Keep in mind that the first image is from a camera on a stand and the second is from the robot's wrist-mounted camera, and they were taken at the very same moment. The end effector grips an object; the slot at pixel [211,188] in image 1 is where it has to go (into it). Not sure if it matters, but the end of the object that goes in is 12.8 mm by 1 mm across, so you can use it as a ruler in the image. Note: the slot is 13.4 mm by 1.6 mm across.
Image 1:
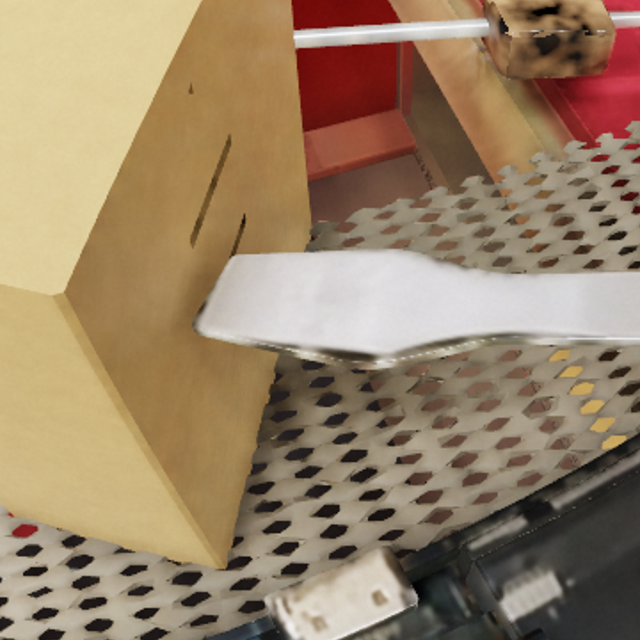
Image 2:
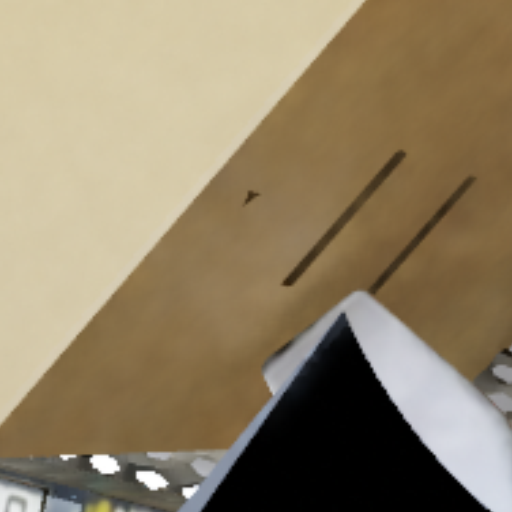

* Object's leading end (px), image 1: (205, 293)
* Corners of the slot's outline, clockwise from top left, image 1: (230, 131), (232, 142), (192, 250), (189, 239)
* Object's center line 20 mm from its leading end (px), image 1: (424, 304)
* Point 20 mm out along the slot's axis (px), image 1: (424, 216)
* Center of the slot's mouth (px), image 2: (344, 219)
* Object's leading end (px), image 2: (305, 323)
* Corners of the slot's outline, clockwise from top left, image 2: (398, 149), (408, 153), (291, 287), (279, 285)
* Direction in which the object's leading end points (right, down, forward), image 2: [-0.63, -0.58, 0.52]
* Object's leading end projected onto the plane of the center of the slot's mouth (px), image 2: (294, 311)
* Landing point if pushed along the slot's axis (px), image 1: (191, 291)
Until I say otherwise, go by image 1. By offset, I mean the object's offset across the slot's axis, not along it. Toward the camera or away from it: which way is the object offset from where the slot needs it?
Toward
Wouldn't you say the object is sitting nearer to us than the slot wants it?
Yes
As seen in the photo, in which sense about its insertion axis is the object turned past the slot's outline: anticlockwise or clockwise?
clockwise
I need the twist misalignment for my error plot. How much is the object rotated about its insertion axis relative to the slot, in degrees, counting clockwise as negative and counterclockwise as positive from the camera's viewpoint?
-12°
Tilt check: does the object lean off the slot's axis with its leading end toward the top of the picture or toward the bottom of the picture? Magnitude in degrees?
6 deg down
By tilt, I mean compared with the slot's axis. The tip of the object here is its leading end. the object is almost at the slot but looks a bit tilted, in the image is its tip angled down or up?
its tip is angled down.
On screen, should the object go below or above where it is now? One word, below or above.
above
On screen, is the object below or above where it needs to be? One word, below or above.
below
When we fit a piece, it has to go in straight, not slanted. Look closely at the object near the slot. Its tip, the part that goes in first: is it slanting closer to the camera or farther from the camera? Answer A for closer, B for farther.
B
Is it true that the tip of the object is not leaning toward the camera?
Yes
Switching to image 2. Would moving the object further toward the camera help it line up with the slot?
Yes
